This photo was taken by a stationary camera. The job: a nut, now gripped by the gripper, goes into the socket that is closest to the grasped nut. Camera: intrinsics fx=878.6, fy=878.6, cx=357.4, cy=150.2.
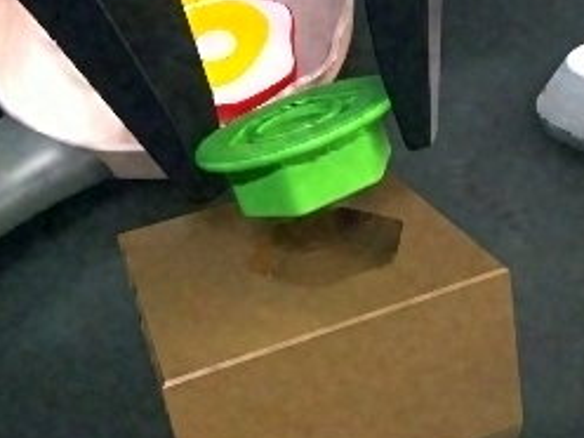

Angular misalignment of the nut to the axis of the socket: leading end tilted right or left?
right
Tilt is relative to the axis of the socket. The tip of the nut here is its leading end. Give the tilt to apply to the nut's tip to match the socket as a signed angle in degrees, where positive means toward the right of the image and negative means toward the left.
-10°
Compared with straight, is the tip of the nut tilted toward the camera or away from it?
The tip is tilted 6° toward the camera.
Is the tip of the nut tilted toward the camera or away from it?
toward
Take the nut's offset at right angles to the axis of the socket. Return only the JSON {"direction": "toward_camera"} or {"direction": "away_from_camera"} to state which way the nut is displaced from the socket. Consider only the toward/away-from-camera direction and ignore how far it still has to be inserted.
{"direction": "toward_camera"}
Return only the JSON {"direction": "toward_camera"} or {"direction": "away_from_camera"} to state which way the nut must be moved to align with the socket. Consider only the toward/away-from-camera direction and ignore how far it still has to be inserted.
{"direction": "away_from_camera"}
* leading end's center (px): [319, 183]
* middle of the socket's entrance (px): [326, 244]
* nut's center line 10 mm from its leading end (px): [298, 128]
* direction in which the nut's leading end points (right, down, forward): [0.32, 0.91, 0.28]
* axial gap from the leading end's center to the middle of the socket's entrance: 12.2 mm
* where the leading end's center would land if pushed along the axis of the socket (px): [330, 248]
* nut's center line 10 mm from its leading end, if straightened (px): [309, 127]
